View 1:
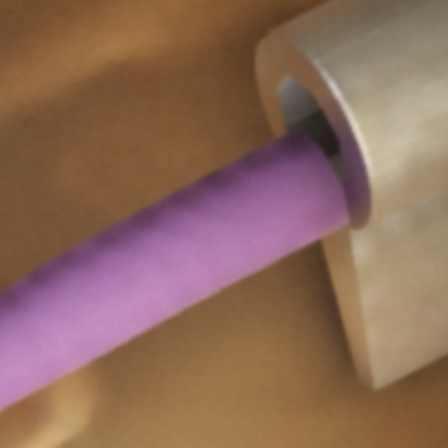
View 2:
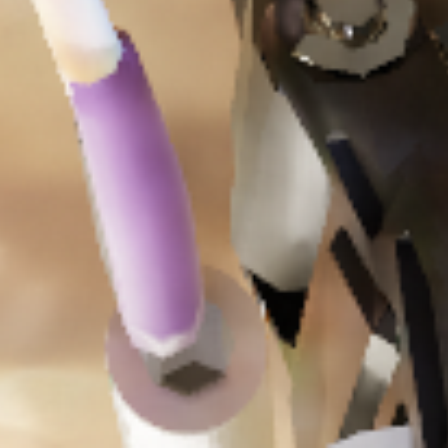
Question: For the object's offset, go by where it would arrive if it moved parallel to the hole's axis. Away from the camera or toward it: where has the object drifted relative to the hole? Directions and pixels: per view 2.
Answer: Away from it
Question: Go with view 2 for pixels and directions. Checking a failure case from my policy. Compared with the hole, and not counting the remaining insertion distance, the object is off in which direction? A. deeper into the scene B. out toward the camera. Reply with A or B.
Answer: A
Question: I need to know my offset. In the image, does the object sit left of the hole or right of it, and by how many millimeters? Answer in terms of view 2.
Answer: Left of it, 2.8 mm
